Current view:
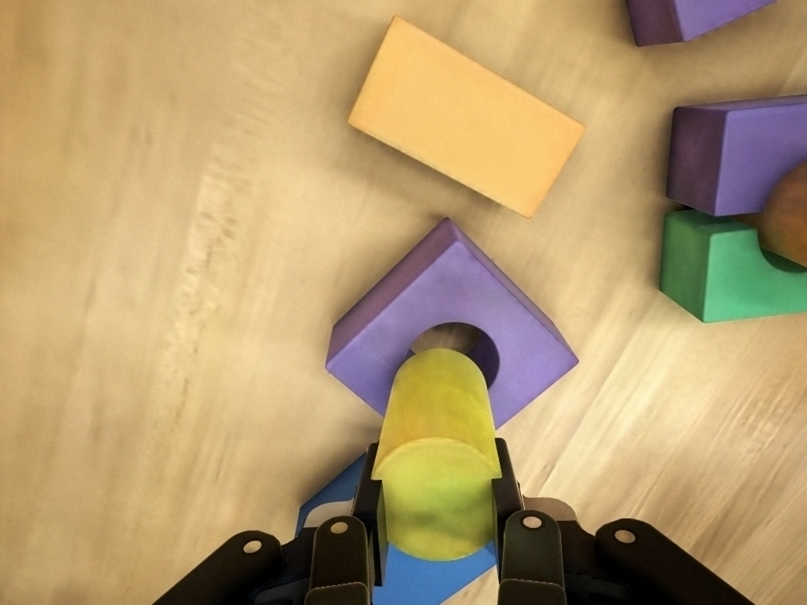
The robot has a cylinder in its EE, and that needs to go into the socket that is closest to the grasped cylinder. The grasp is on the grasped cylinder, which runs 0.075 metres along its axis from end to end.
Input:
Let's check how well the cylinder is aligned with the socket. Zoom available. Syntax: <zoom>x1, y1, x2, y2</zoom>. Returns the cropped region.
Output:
<zoom>210, 165, 650, 605</zoom>
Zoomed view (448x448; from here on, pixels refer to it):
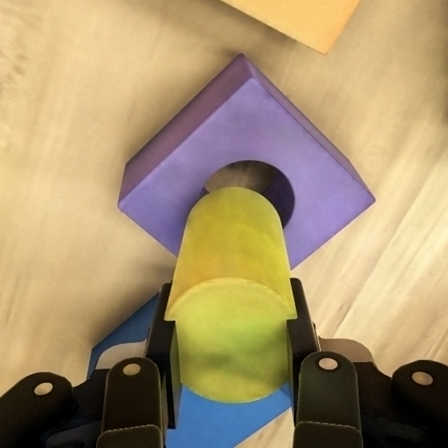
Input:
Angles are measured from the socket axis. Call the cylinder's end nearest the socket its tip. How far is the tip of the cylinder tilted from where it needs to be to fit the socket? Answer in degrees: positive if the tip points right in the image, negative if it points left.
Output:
+4°
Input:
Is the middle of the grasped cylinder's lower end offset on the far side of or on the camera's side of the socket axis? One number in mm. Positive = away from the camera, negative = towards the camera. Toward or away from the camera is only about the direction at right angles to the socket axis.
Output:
+7.1
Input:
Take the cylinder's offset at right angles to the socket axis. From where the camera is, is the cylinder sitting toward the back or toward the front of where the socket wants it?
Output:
back
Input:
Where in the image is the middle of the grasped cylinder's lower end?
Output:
x=233, y=231
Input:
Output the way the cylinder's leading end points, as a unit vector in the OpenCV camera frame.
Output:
[0.07, -0.24, 0.97]
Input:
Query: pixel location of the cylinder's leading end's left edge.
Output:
x=186, y=239
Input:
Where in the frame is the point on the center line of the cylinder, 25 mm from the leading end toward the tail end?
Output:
x=232, y=260
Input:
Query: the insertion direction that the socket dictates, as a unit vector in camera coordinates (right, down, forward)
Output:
[-0.03, -0.38, 0.93]
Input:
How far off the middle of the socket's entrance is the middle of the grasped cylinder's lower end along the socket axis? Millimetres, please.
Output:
7.1 mm
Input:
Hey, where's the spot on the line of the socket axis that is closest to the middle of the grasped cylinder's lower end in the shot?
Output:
x=248, y=213
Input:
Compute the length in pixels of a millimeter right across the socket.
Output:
2.5
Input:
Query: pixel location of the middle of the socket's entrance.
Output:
x=246, y=204
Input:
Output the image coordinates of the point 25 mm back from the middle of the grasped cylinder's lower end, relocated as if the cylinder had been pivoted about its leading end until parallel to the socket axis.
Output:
x=239, y=268
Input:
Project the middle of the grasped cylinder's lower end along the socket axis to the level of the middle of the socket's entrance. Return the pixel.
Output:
x=231, y=222
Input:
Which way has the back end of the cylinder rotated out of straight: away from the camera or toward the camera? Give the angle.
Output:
Toward the camera, 9°
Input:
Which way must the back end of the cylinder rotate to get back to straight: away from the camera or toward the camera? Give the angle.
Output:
Away from the camera, 9°
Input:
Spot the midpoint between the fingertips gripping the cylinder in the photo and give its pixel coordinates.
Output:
x=232, y=309
